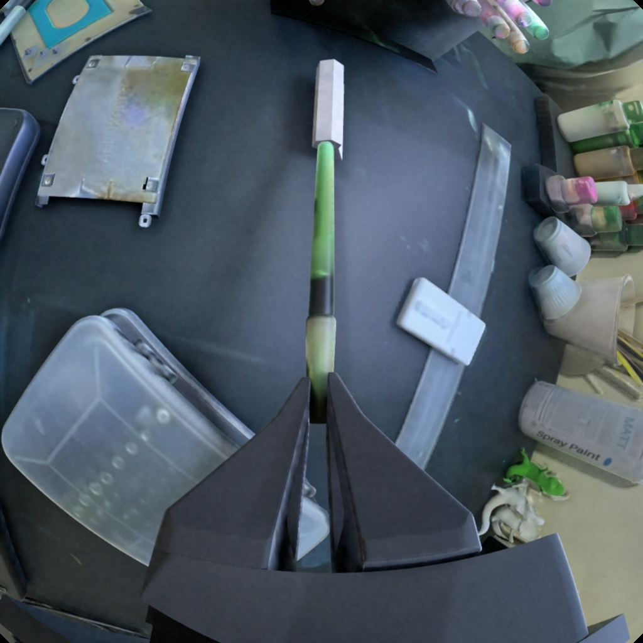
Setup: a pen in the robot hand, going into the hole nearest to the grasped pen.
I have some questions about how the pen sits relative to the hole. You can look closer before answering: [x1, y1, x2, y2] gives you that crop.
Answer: [270, 100, 380, 210]
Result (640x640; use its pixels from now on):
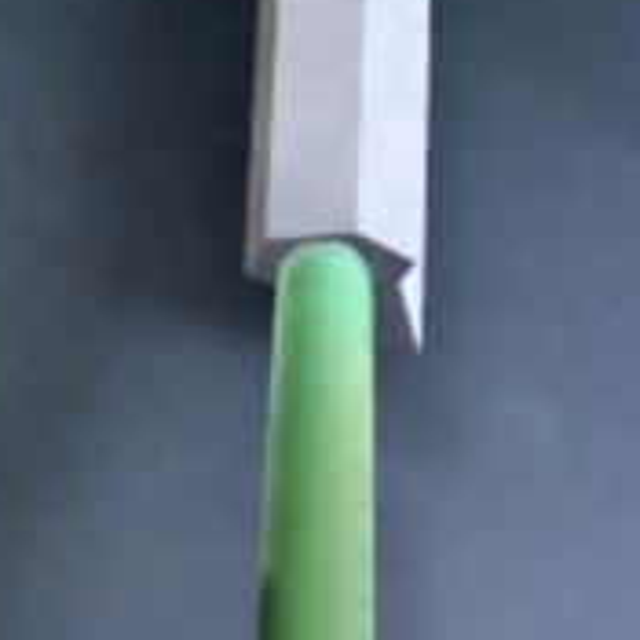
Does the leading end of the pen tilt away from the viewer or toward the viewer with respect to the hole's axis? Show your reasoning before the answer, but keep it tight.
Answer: If it were straight, the pen would be seen about 64° from end-on
It's seen about 44° from end-on
Its tail end leans 64 - 44 = 20° toward the viewer, so its leading end points away from the viewer
So: Away
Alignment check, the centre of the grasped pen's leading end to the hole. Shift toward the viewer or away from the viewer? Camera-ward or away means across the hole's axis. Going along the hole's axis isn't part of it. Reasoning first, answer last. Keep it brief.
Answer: Leading end at (325,262), hole at (331,268)
Gap along the axis ≈ 3.5 mm
Pushed straight in, it lands at (326,228)
Its miss has a component of 39.2 px toward the viewer
Scale that way ≈ 4.71 px/mm
Offset = 39.2 / 4.71 = 8.3 mm
So: Away
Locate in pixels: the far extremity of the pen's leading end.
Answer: (324,291)
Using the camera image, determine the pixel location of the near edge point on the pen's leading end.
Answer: (326,232)
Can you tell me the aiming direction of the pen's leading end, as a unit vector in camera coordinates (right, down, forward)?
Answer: [0.03, -0.97, 0.23]
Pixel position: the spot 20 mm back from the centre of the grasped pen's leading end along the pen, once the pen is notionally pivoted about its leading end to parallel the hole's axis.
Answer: (316,466)
